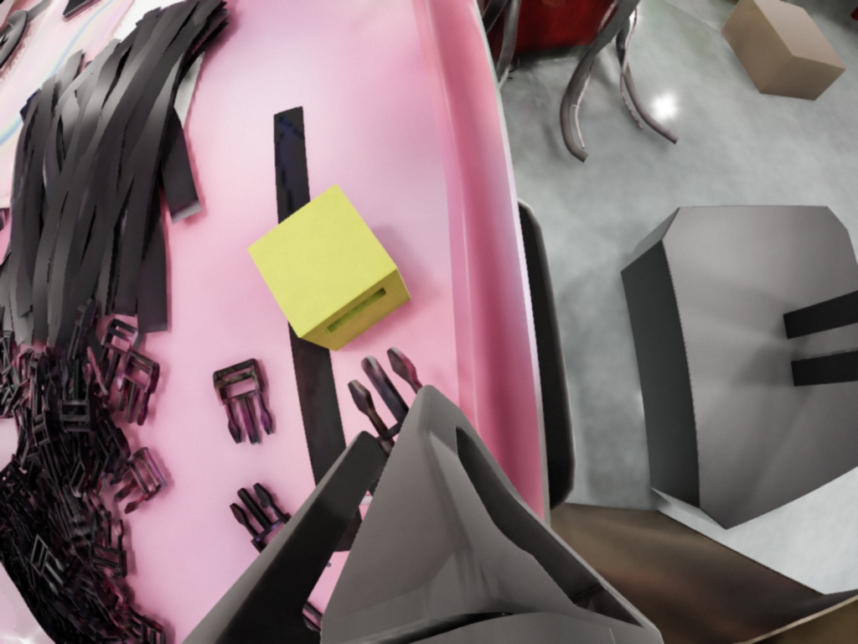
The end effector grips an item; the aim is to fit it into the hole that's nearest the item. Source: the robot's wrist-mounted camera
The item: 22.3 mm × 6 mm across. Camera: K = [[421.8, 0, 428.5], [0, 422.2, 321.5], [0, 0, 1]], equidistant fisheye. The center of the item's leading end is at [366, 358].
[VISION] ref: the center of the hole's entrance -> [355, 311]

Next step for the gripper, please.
Tilt the item's tail end 3° to the far side, pivoting on its leading end. Twist it 21° clockwise, as seen from its tail end. Move the item 5.4 mm right and 19.5 mm to the far side. Then push it straight in.
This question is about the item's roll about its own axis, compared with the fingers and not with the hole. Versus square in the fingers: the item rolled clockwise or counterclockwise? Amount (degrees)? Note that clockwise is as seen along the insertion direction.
counterclockwise, 2°
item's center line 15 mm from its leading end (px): [394, 402]
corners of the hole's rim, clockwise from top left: [322, 330], [382, 287], [387, 293], [329, 334]
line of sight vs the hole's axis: 73°
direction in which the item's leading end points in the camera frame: [-0.56, -0.79, 0.24]
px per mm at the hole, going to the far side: 0.9
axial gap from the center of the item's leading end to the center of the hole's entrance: 19.5 mm
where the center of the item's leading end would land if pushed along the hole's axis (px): [330, 304]
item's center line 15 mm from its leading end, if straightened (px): [395, 401]
